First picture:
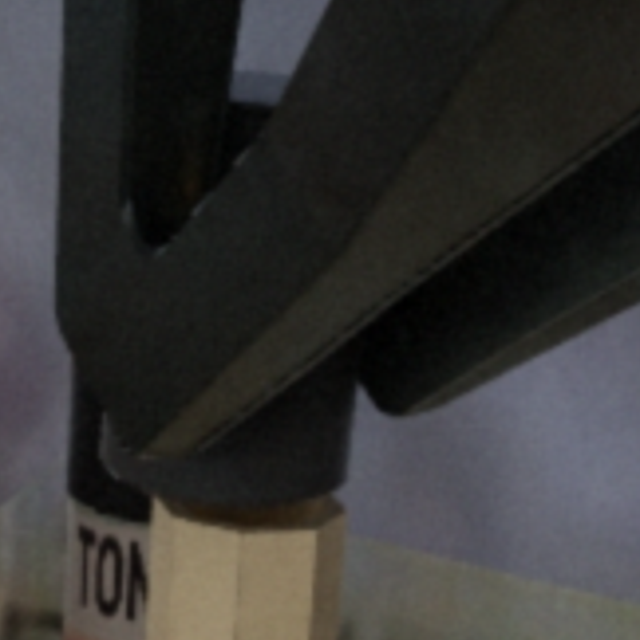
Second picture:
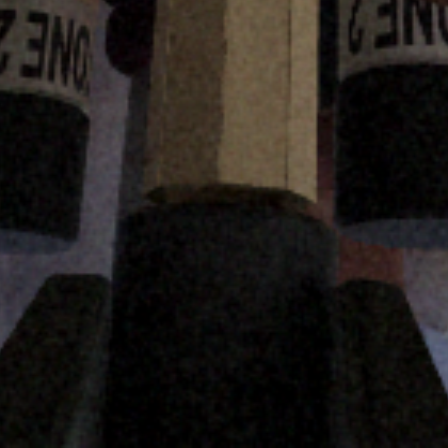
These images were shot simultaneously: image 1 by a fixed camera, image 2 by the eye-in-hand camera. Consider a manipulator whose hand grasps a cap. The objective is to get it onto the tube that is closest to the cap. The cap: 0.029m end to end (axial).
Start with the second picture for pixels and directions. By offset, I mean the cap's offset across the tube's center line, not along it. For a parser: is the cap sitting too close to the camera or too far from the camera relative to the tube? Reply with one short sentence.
It is too far from the camera.

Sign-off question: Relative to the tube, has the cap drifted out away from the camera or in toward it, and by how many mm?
Out away from the camera, 3.6 mm

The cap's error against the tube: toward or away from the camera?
Away
